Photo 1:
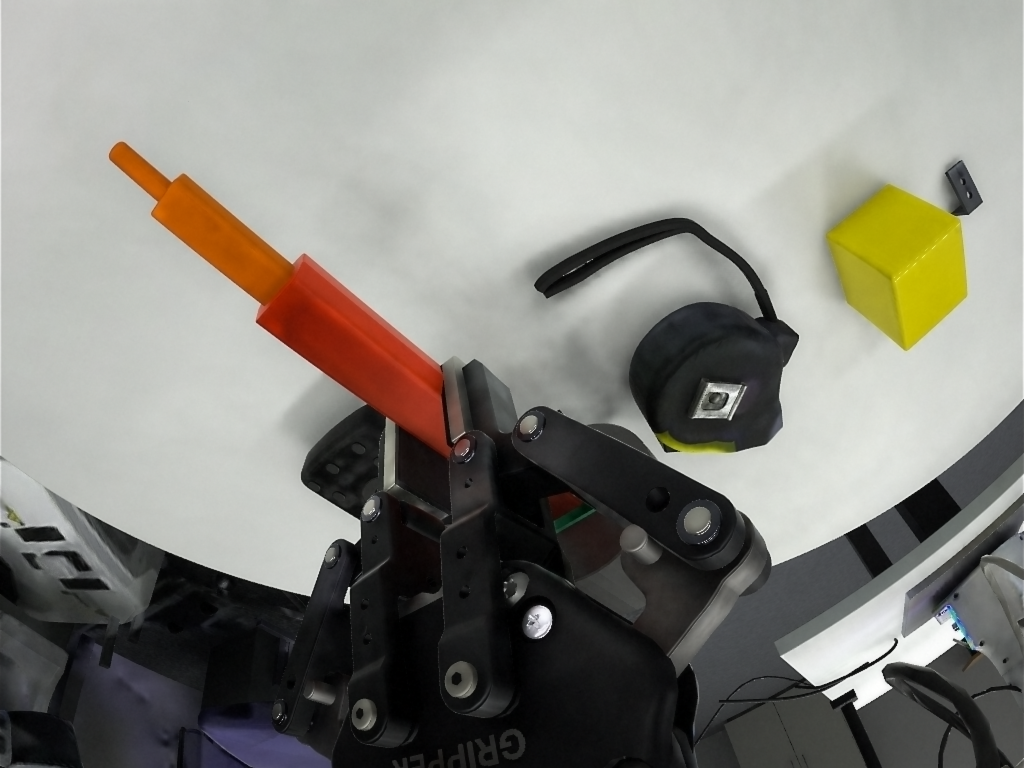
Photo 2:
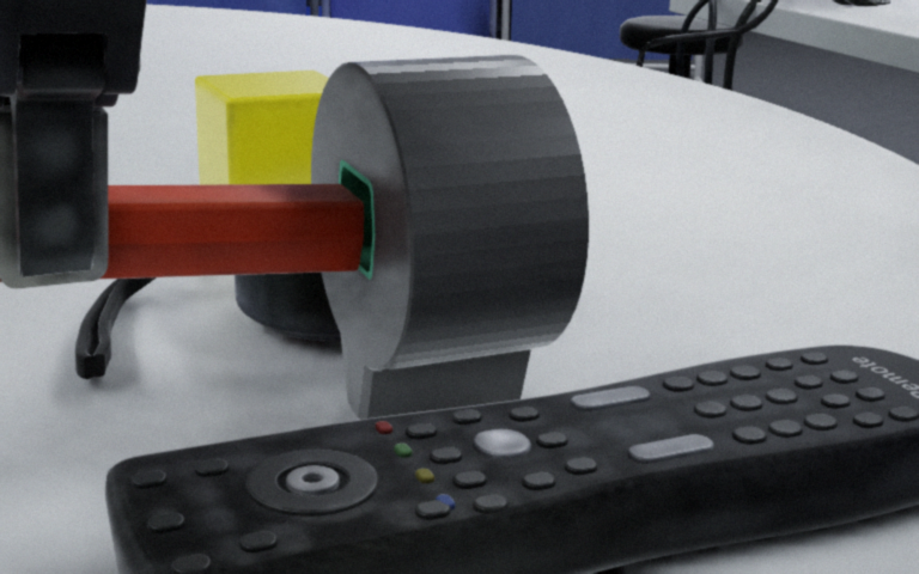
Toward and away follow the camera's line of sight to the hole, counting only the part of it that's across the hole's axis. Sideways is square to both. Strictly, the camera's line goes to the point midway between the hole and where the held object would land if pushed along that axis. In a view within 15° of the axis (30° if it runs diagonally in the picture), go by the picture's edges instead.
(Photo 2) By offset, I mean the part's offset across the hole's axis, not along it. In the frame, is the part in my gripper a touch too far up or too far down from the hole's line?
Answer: down
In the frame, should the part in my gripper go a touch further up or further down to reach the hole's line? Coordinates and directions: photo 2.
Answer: up
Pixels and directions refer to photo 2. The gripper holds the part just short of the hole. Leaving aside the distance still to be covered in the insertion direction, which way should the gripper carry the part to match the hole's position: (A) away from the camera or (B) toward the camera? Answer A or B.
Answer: A
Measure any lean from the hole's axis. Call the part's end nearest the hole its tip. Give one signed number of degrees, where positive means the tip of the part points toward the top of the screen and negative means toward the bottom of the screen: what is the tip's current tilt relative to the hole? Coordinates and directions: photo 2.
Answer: -4
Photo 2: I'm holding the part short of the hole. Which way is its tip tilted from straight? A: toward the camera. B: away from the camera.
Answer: B
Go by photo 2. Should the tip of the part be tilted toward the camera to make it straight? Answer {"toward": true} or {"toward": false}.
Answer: {"toward": true}
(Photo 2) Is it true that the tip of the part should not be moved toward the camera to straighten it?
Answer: No
